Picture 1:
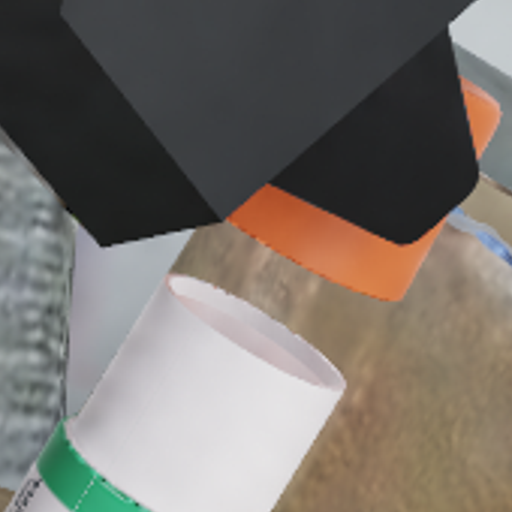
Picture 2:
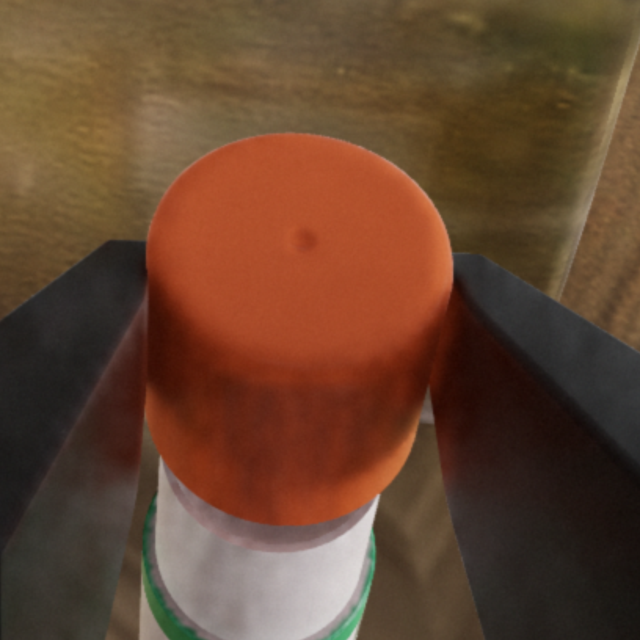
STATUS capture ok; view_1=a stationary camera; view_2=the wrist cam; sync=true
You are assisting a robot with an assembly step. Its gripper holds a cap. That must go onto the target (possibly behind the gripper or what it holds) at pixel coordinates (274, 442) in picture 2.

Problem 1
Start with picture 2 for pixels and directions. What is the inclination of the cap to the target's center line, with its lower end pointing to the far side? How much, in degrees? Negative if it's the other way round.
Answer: 2

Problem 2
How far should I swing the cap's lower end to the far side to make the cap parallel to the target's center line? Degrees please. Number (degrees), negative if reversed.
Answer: -2

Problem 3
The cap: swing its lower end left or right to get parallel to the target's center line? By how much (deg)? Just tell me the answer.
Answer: left, 1°

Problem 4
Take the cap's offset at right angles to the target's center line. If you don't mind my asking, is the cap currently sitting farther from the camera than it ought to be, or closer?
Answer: closer
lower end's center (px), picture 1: [295, 240]
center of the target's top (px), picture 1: [255, 330]
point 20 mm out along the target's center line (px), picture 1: [352, 172]
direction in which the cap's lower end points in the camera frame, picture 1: [-0.48, 0.87, 0.08]
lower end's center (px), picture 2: [281, 394]
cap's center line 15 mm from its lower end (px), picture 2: [293, 298]
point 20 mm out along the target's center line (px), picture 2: [292, 319]
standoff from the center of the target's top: 11 mm
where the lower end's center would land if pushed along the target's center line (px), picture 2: [272, 456]
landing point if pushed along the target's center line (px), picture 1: [243, 325]

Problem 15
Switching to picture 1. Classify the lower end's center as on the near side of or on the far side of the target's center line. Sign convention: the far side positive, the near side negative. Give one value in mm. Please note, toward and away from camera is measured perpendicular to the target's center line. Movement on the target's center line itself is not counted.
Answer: -1

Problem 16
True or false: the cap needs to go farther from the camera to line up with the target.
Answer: True
